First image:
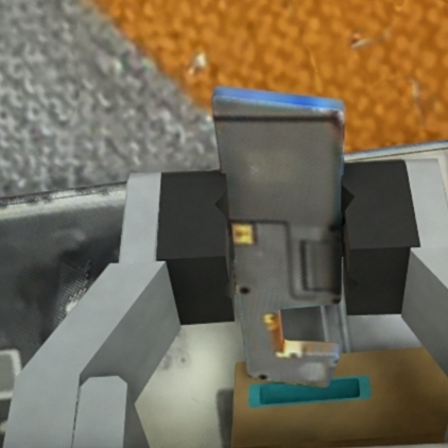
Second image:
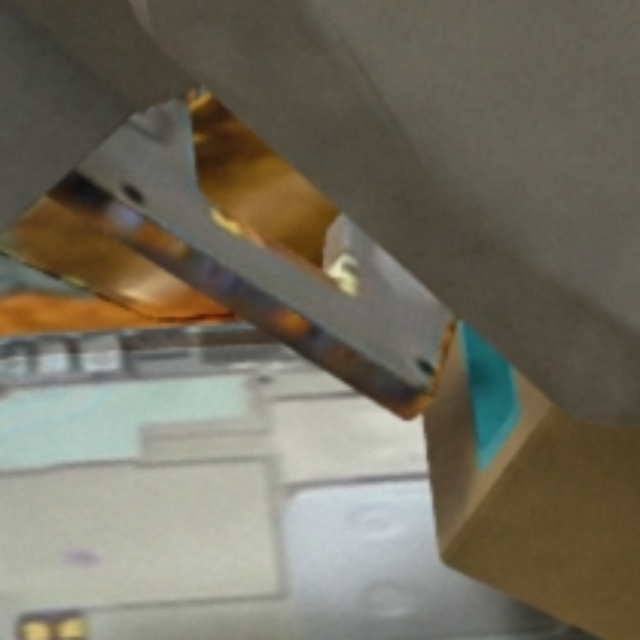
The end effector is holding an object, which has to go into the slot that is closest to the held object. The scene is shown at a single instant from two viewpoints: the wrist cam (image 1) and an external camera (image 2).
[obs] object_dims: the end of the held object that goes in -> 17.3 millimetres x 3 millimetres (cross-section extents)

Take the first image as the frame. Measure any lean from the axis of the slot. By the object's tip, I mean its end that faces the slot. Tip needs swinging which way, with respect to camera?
Toward the camera.

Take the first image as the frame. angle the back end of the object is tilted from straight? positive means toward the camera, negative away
+6°

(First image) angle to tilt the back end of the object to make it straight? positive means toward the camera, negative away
-6°

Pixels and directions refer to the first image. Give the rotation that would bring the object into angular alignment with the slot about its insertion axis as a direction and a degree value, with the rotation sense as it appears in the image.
anticlockwise 5 deg

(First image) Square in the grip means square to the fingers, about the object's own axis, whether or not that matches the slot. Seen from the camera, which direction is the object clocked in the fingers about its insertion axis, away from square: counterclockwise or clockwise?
clockwise

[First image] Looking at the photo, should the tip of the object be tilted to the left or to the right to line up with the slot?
To the right.

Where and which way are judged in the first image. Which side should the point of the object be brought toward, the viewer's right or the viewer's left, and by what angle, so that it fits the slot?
The viewer's right, 5°

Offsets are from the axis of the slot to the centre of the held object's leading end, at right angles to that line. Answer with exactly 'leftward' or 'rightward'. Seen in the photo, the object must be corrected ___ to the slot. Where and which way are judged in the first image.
rightward

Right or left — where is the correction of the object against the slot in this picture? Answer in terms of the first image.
Right

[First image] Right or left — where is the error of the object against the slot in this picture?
Left
